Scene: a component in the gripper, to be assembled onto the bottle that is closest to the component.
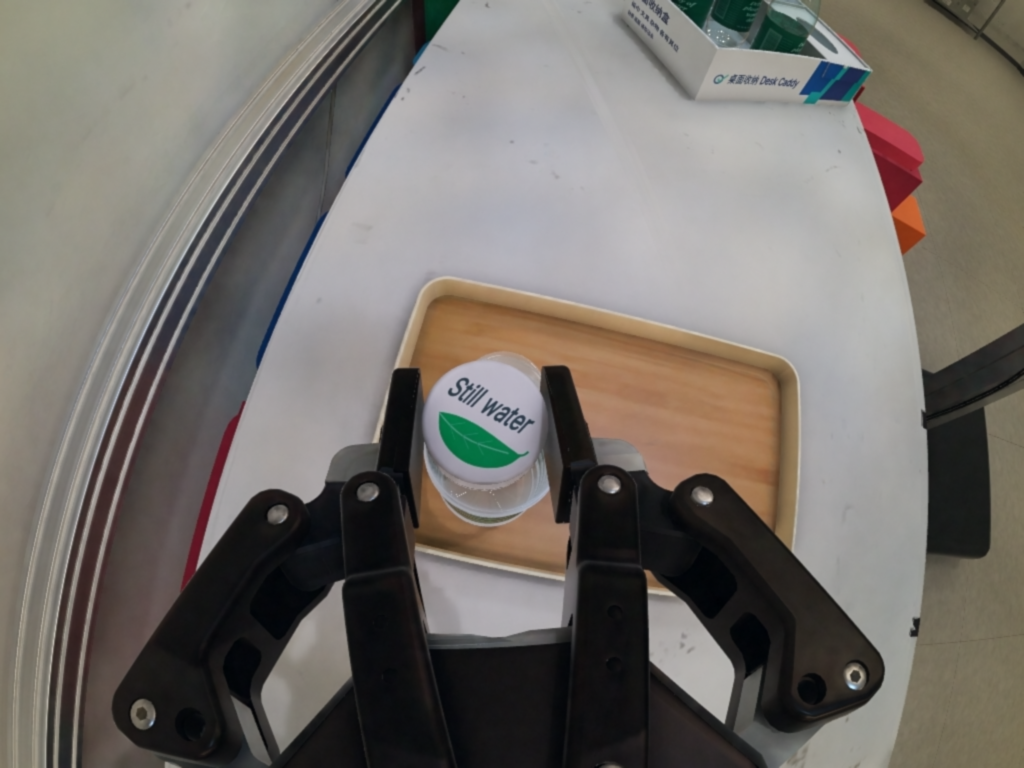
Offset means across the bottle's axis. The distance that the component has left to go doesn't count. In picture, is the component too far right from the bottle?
No
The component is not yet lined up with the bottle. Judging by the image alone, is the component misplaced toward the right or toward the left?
Toward the left
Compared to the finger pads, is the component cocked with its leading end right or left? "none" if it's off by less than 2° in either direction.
none
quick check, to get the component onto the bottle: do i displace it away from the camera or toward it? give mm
away from the camera, 14.6 mm
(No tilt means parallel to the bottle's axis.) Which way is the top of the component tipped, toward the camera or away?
toward
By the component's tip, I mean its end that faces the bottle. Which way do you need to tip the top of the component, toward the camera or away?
away
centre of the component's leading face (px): (484, 431)
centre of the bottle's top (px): (504, 390)
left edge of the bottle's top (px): (461, 383)
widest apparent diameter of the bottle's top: 86 px
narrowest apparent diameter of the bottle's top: 81 px
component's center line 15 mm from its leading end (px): (485, 420)
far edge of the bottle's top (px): (509, 350)
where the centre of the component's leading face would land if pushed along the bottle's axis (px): (483, 435)
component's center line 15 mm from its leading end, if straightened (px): (485, 416)
